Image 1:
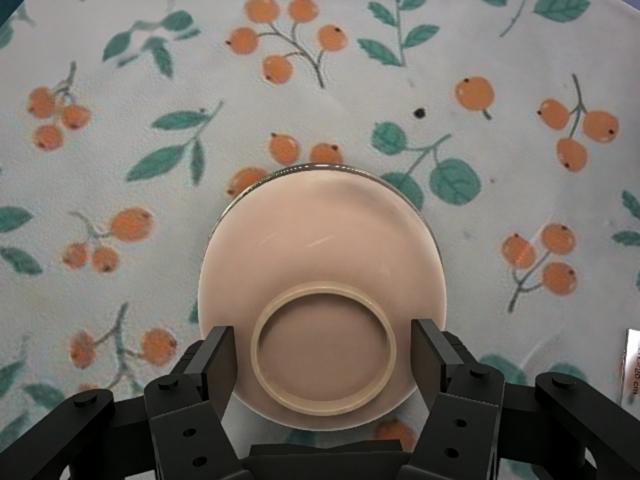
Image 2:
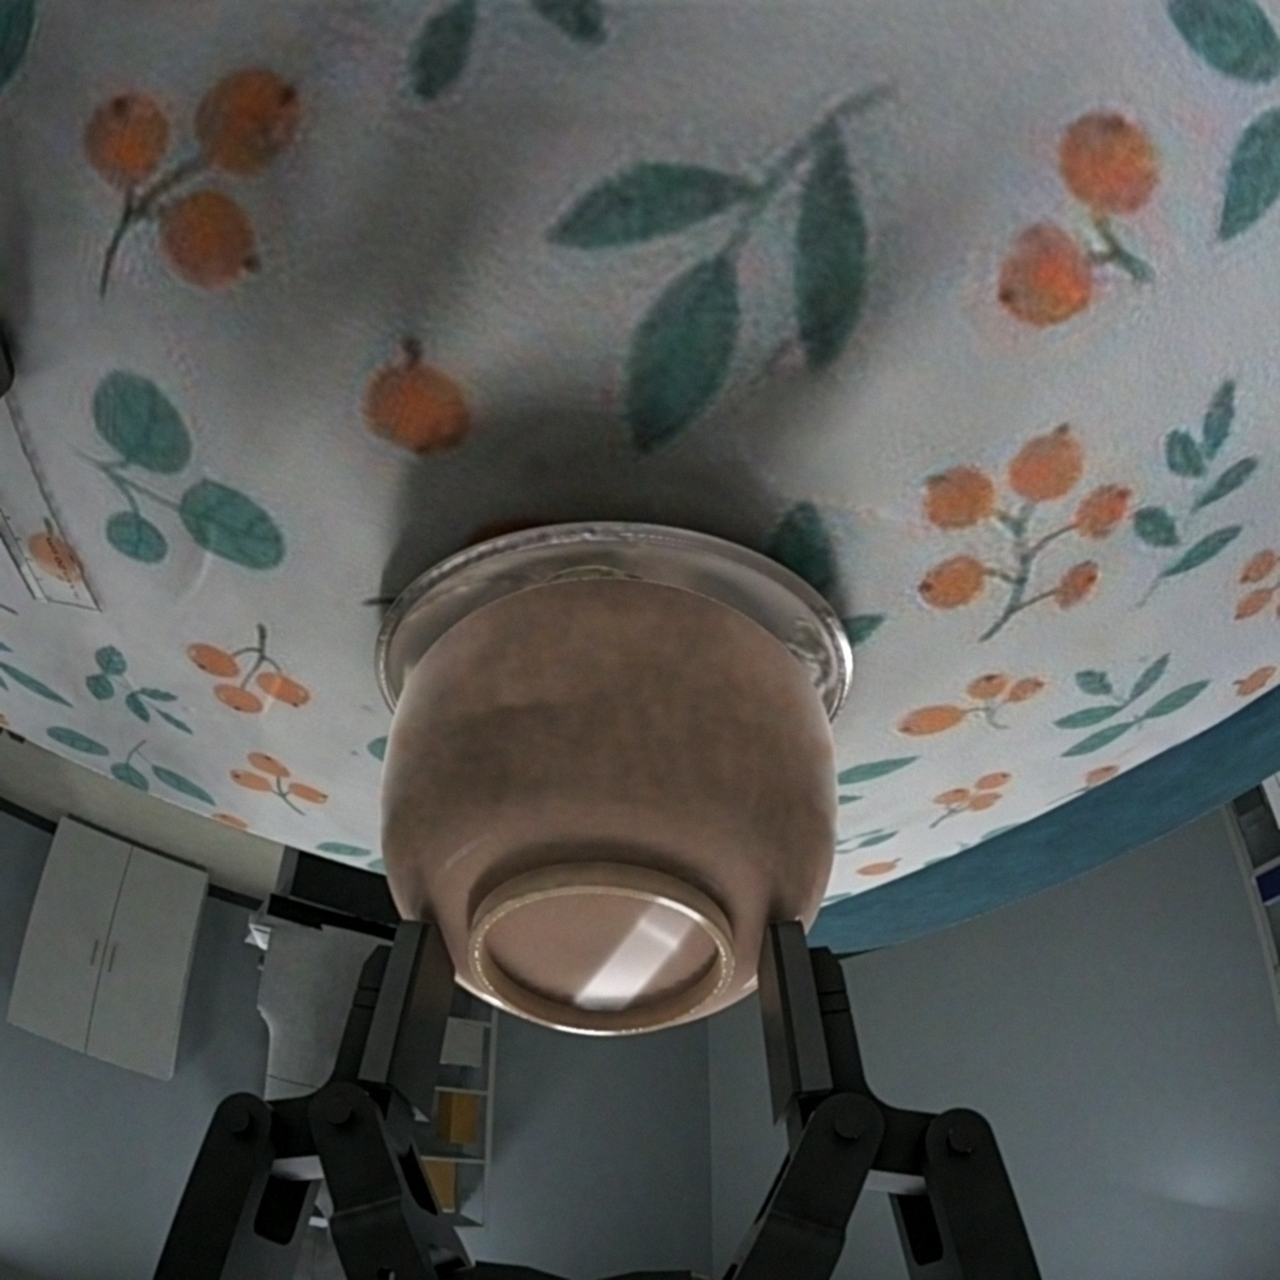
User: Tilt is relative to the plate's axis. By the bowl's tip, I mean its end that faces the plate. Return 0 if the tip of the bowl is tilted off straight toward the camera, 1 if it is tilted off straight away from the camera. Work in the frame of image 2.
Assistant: 1

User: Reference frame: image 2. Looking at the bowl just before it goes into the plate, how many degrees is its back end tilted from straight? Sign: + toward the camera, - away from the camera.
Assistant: +25°

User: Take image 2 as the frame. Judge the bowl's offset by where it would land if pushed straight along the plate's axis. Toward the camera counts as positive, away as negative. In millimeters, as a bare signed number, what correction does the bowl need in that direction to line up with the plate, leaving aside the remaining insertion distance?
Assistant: -6

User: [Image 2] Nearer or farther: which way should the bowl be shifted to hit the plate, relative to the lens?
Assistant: Farther
